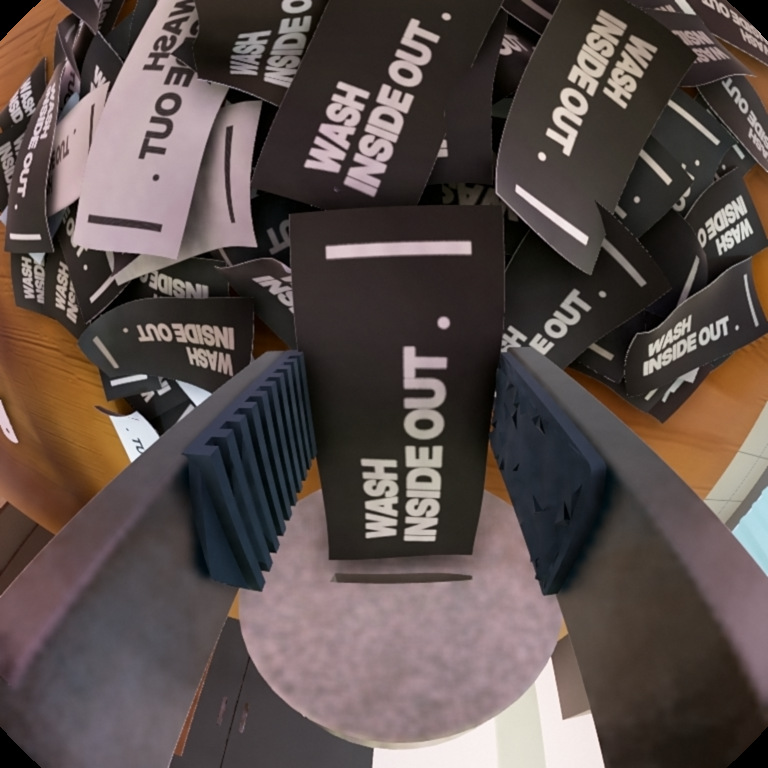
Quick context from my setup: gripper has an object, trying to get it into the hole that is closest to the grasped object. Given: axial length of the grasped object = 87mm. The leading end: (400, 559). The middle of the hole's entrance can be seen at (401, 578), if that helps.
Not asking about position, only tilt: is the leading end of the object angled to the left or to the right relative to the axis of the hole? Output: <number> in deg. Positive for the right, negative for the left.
1
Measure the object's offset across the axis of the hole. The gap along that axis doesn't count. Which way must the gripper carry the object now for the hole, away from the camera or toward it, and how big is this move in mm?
Toward the camera, 2 mm.
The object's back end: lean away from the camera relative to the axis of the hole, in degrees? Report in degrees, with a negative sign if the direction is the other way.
7
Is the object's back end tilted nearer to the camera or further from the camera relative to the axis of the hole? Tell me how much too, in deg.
7 degrees further
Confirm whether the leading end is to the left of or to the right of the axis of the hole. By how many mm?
0 mm
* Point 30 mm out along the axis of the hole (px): (403, 511)
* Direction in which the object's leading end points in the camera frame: [0.03, 0.93, 0.36]
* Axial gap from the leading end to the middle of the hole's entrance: 7 mm
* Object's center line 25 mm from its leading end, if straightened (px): (401, 499)
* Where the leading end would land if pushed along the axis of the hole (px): (400, 571)
